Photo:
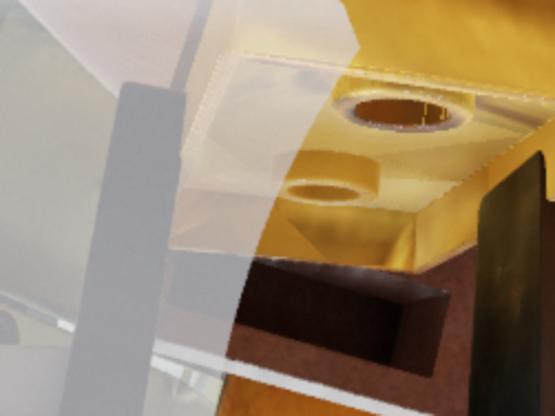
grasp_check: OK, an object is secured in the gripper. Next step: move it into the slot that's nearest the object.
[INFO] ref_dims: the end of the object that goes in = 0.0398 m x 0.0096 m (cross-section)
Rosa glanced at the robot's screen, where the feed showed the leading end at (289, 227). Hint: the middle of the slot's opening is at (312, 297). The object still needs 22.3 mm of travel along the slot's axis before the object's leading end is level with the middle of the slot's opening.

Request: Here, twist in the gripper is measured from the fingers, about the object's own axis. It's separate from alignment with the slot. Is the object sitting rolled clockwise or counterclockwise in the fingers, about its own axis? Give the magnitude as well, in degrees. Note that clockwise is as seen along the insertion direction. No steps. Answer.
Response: 2° counterclockwise
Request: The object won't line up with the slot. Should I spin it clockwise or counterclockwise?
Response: Spin it 10° clockwise.
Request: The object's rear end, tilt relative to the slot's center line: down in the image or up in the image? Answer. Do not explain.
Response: Up
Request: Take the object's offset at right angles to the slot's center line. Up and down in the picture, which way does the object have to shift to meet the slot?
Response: Down
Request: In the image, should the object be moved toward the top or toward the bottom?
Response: Bottom
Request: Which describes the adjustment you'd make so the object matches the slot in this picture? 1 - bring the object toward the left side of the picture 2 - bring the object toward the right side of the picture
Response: 2
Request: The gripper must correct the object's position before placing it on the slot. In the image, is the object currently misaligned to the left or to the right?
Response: To the left
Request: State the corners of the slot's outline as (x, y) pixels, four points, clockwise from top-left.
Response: (192, 215), (451, 292), (431, 379), (164, 303)
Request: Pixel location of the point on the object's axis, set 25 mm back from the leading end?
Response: (323, 191)
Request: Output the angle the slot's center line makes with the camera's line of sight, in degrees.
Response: 11
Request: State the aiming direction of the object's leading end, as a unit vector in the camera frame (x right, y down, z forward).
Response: [-0.25, 0.36, 0.90]
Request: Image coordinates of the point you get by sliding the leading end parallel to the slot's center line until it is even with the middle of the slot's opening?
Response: (266, 245)
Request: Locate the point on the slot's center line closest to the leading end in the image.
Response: (341, 285)
